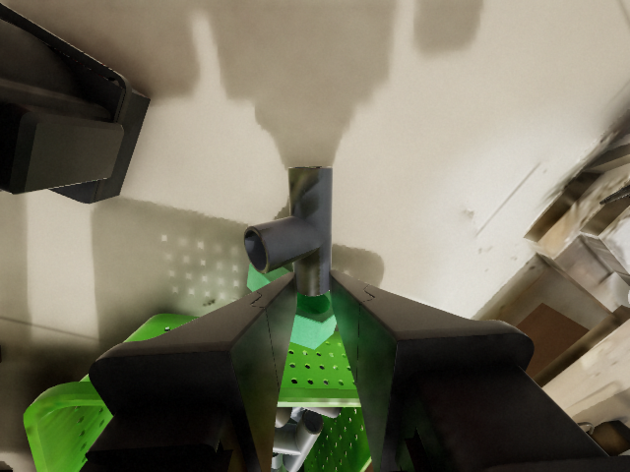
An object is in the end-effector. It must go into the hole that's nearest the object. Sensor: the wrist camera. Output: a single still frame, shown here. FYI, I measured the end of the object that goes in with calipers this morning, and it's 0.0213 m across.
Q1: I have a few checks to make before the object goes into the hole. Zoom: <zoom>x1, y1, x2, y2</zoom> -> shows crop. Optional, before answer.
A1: <zoom>180, 160, 390, 370</zoom>
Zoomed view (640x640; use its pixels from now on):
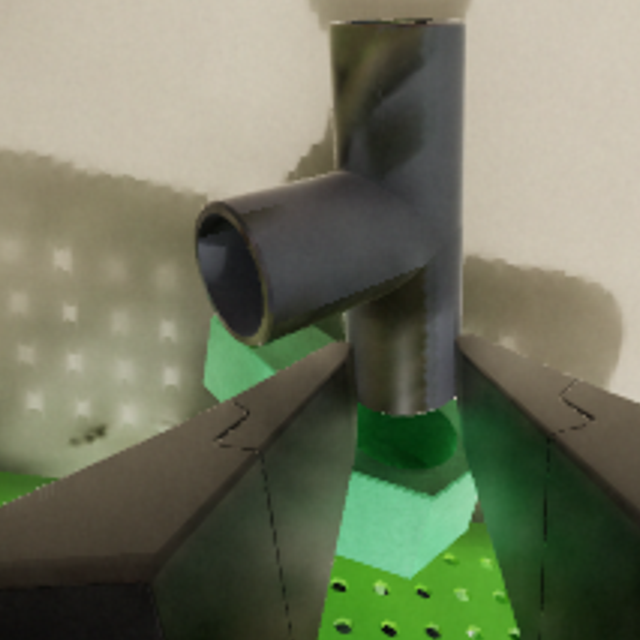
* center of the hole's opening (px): [402, 428]
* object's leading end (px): [404, 382]
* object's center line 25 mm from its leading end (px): [402, 260]
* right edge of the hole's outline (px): [457, 443]
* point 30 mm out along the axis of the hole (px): [437, 294]
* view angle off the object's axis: 56.3 degrees
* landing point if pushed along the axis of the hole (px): [392, 428]
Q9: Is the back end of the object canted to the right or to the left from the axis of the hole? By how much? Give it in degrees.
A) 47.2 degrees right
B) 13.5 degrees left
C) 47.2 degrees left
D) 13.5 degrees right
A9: B
